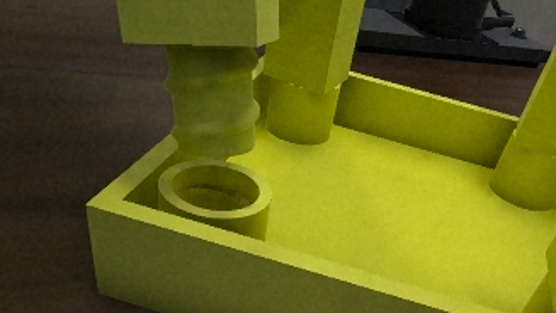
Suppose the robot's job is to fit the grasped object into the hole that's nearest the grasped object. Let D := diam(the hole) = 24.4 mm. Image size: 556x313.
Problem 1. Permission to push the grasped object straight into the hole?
Not yet. Tilt the grasped object's top 8 degrees right and 12 degrees toward the camera, pivoting on its lower end. Then push it straight in.

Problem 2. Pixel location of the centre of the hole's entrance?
(216, 186)

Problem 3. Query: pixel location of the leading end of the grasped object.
(216, 147)

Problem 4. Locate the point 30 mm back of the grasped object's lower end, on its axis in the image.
(206, 18)

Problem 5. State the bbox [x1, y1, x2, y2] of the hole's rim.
[172, 165, 259, 210]

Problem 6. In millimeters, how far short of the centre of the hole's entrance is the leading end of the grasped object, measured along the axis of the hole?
12.1 mm

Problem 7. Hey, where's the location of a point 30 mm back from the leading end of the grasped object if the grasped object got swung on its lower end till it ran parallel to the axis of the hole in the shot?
(224, 24)

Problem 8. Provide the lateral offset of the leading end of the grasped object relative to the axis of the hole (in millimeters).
0.7 mm
